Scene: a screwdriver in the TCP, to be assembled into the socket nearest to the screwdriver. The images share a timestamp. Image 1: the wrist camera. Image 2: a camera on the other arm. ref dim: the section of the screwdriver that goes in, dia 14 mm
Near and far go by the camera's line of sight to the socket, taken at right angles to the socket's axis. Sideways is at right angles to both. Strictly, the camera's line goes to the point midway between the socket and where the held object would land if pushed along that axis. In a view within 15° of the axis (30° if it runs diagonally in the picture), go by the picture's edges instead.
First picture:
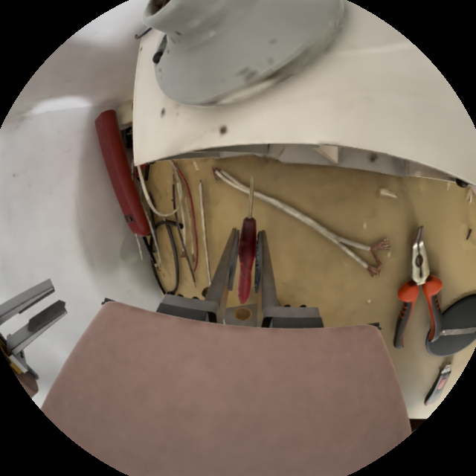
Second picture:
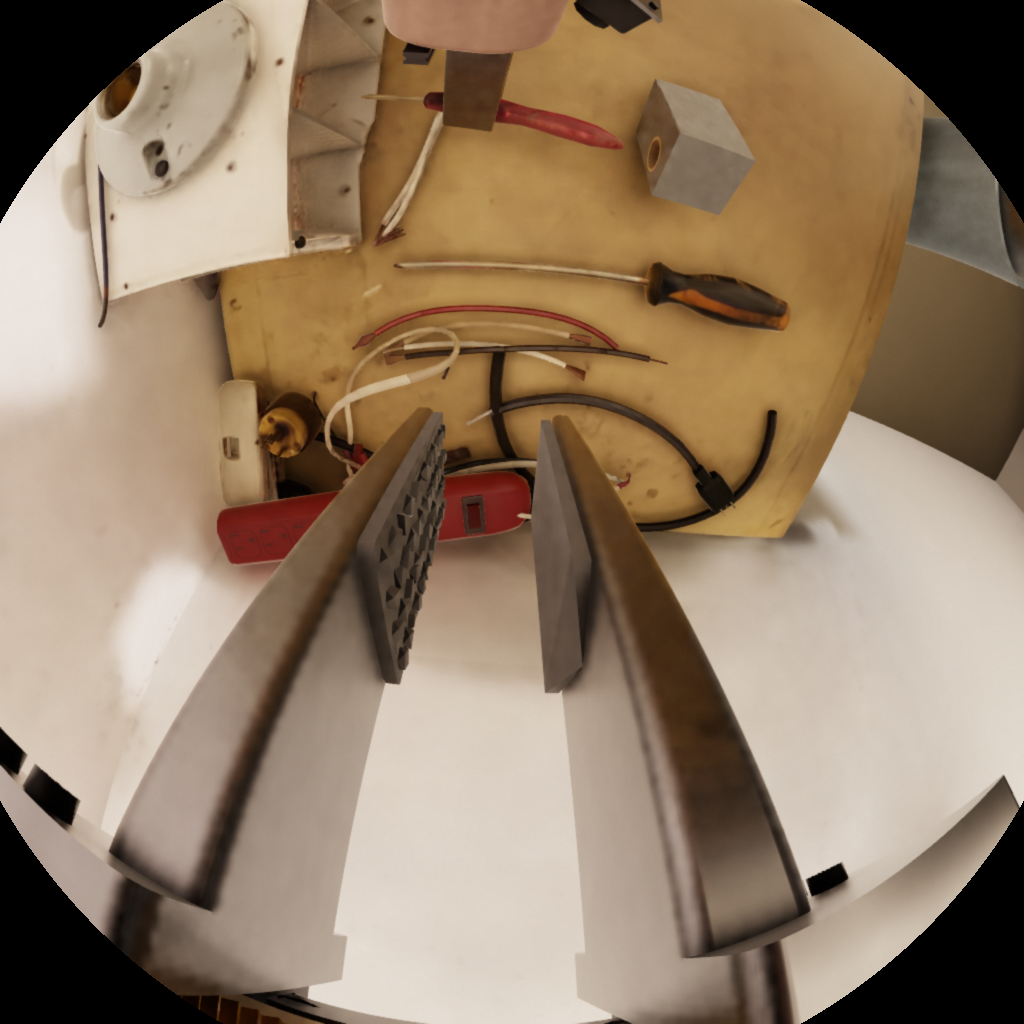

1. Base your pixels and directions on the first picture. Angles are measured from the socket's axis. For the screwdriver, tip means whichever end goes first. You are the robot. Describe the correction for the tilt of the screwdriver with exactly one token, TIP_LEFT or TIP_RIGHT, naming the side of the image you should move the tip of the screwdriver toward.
TIP_RIGHT
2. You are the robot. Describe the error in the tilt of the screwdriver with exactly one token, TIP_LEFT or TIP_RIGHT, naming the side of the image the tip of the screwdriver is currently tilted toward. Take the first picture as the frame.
TIP_LEFT
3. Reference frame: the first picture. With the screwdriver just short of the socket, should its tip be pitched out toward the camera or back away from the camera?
Out toward the camera
